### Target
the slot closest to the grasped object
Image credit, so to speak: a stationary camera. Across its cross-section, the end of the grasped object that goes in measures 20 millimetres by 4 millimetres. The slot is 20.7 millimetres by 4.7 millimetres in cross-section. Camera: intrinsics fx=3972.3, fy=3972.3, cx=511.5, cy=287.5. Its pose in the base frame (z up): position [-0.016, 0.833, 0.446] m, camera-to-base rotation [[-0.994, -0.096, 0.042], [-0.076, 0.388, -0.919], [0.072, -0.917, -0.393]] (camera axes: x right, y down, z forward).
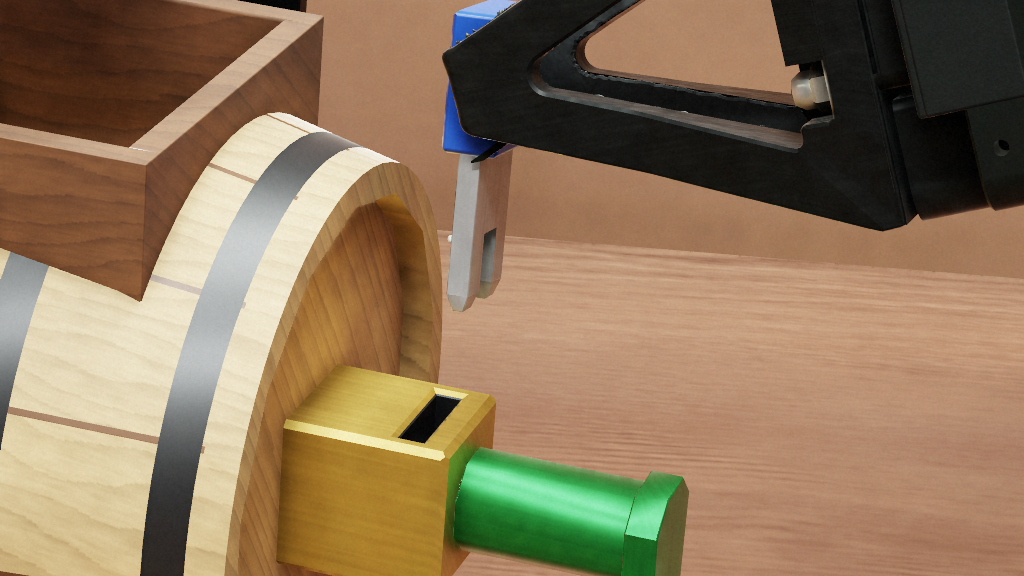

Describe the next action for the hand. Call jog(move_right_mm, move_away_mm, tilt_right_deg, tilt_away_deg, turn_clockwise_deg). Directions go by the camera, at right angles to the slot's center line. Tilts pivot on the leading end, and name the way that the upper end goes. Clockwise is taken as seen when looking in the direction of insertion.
jog(-5.9, 4.0, -1, -12, 1)
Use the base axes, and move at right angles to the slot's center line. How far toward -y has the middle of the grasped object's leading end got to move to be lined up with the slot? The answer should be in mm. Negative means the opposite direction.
+4
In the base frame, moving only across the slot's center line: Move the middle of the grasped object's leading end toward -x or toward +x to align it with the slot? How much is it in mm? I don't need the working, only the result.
6 mm +x
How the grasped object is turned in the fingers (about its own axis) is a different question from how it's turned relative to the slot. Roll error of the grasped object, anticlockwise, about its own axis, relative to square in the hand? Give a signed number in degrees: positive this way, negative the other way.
-1
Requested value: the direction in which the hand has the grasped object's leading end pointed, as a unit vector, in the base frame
[0.00, 0.21, -0.98]
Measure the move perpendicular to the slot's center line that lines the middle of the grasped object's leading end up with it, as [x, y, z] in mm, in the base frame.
[6.1, -3.7, 0.0]
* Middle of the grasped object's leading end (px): [472, 303]
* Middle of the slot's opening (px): [429, 415]
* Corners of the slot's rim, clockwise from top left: [435, 388], [464, 394], [424, 442], [394, 435]
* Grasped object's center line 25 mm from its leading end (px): [485, 158]
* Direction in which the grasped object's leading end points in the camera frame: [-0.09, 0.98, 0.20]
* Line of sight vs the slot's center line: 65°
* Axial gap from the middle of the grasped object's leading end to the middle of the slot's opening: 23 mm
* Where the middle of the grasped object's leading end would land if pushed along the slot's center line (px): [463, 427]
